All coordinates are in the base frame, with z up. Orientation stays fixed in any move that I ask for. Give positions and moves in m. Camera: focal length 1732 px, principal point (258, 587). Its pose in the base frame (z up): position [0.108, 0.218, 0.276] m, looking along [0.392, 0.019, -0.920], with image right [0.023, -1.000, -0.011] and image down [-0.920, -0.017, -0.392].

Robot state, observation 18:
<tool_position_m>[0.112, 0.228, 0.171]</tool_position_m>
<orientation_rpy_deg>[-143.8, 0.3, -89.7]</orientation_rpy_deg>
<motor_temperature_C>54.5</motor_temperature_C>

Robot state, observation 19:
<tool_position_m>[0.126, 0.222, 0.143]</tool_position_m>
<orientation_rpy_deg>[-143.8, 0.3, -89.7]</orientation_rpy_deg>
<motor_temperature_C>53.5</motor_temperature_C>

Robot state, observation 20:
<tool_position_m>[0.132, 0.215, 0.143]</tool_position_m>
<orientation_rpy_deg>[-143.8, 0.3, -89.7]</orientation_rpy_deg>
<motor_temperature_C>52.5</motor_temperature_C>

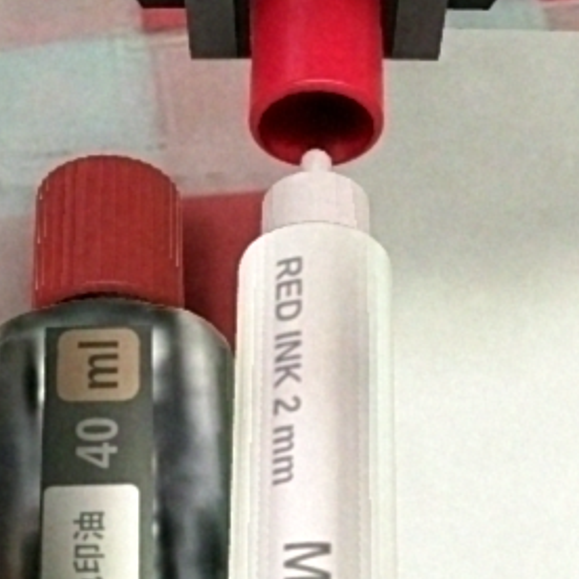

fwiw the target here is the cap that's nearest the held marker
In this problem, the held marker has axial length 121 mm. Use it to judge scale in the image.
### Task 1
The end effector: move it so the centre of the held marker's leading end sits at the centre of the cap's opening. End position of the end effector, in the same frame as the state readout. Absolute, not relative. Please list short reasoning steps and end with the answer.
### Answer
Now at [0.132, 0.215, 0.143]
Move by [0.005, 0.000, -0.002]
x: 0.132 + 0.005 = 0.137
y: 0.215 + 0.000 = 0.215
z: 0.143 - 0.002 = 0.141
Final answer: [0.137, 0.215, 0.141]
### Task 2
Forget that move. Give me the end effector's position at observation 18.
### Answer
[0.112, 0.228, 0.171]
